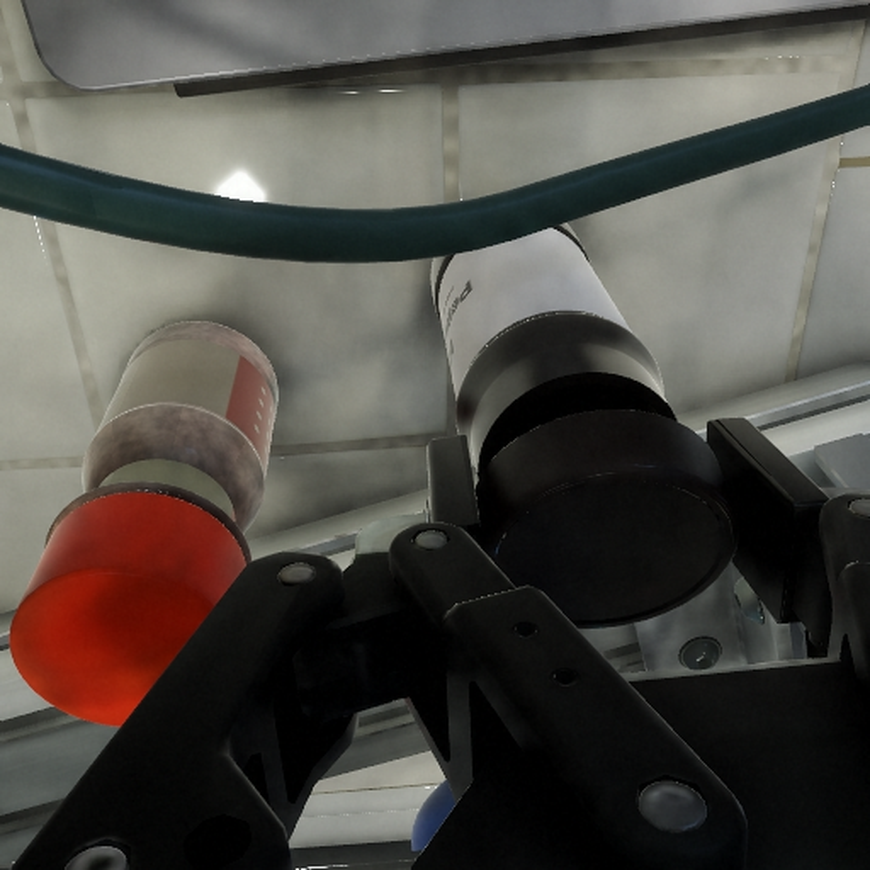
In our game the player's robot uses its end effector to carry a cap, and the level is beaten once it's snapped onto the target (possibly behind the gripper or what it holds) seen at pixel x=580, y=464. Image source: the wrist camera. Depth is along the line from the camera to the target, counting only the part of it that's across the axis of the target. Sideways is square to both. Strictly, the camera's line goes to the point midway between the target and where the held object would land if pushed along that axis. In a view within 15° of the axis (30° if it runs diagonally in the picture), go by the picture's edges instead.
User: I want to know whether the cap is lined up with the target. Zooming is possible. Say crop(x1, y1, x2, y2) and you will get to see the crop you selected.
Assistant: crop(330, 250, 770, 690)
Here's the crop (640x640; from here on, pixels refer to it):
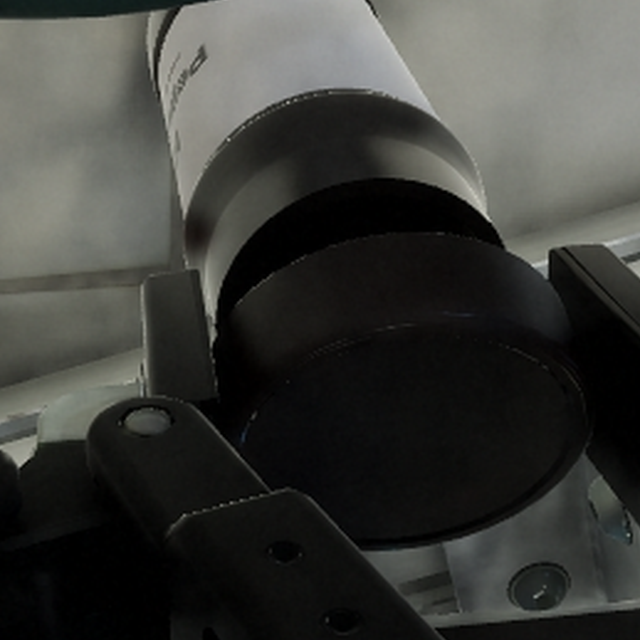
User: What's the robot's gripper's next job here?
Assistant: Tilt the cap's back end 7° right and 12° closer to the camera, pivoting on its leading end. Then push it straight on.
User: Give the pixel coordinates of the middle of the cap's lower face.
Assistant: [385, 361]
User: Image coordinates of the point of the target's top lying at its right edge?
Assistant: [510, 256]
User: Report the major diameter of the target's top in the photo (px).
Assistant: 303
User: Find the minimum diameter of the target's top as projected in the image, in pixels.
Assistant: 244
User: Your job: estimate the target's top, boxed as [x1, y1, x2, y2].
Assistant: [216, 179, 514, 432]
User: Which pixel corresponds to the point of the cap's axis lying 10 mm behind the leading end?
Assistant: [399, 423]
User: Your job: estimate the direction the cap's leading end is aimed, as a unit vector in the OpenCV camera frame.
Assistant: [-0.04, -0.70, 0.71]
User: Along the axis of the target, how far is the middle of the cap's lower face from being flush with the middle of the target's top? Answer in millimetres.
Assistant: 11.2 mm
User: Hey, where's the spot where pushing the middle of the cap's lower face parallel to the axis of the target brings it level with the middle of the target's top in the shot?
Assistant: [365, 312]
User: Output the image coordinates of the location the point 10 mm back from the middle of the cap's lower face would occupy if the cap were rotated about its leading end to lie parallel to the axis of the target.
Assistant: [404, 409]
